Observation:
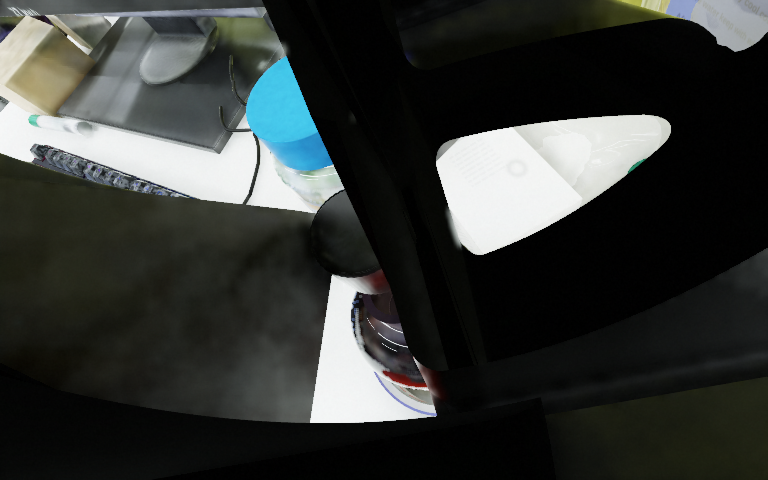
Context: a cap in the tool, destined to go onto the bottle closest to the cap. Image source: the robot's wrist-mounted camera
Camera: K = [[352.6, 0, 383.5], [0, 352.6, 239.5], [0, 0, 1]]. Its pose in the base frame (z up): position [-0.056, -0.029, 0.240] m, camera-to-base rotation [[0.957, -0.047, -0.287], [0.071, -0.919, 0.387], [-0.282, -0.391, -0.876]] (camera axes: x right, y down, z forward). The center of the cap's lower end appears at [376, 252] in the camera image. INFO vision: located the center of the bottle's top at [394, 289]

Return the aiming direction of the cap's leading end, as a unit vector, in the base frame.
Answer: [-0.04, 0.04, -1.00]
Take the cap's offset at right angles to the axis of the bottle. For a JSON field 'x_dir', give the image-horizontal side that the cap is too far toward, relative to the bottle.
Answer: left
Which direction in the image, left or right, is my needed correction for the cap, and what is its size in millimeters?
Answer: Right, 3.0 mm
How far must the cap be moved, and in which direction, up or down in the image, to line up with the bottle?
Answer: 9.2 mm down
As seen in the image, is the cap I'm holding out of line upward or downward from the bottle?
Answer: upward
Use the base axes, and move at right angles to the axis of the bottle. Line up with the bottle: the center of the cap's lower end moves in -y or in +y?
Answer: -y
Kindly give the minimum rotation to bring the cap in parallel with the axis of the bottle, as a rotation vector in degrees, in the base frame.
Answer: [-2, -2, 0]
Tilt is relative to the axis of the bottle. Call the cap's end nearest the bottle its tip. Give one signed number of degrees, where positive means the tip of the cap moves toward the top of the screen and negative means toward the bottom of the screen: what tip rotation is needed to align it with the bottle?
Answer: -3
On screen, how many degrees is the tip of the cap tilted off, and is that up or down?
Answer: 3°, up
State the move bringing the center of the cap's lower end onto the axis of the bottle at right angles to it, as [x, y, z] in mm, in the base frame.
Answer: [3.6, -9.0, 0.0]
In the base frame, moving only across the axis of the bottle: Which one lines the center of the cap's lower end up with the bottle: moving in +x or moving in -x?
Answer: +x
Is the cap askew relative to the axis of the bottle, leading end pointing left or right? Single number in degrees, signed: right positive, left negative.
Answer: -2
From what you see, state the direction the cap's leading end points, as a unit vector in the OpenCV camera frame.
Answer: [0.24, 0.35, 0.90]
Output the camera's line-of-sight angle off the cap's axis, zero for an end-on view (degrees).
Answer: 25°
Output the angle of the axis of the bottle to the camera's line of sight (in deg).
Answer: 22°
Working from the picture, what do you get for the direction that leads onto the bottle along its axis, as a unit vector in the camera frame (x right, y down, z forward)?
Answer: [0.28, 0.39, 0.88]
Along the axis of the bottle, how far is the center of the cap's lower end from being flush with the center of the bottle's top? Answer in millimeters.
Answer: 10.4 mm
